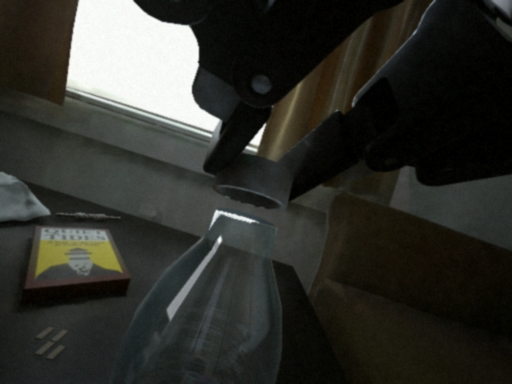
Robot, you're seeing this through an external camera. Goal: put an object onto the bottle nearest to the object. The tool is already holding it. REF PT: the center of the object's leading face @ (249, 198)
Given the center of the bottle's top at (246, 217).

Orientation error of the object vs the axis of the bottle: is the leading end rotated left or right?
Right
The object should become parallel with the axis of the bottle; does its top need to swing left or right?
Right
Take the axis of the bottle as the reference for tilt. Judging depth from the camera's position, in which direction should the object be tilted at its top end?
Toward the camera's position
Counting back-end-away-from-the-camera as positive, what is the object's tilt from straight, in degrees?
15 degrees
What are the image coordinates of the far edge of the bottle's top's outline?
(248, 213)
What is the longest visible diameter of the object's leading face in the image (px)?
77 px
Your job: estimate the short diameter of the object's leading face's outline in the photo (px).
14 px
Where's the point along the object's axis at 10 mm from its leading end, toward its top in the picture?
(255, 175)
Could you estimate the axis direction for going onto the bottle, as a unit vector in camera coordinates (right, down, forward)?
[-0.31, 0.95, 0.04]
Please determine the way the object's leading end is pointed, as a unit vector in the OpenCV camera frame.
[-0.26, 0.94, -0.22]
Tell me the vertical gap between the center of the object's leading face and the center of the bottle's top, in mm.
7.6 mm
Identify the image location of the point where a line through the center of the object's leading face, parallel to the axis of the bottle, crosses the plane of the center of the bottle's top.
(243, 217)
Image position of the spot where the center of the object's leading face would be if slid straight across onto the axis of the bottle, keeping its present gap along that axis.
(252, 199)
